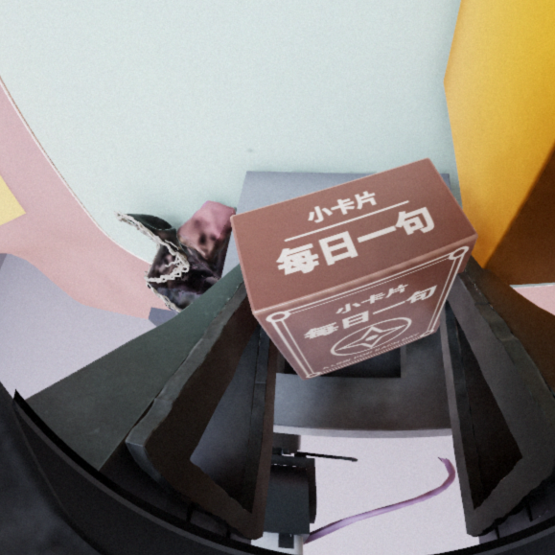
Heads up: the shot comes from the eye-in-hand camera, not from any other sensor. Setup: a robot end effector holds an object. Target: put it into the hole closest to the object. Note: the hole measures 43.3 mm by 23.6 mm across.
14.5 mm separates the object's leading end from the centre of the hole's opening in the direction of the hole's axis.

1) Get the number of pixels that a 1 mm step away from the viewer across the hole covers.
3.0

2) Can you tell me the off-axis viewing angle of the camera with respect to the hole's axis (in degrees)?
17

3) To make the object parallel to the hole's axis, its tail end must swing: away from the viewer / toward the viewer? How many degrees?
0°

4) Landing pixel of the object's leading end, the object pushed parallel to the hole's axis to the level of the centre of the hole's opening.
(359, 341)

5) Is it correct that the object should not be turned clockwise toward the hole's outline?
No

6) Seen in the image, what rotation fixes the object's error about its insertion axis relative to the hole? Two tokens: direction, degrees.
clockwise 22

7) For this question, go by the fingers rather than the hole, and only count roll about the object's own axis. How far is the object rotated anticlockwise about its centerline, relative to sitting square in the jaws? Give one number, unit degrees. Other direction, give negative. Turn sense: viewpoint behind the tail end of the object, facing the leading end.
20

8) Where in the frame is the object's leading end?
(358, 327)

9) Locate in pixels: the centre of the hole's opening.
(336, 341)

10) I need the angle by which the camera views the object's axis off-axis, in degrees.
18

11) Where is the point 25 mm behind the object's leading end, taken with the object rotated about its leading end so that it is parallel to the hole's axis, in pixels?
(355, 294)

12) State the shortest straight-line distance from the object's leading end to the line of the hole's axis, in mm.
7.4

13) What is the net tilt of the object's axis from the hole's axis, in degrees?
0
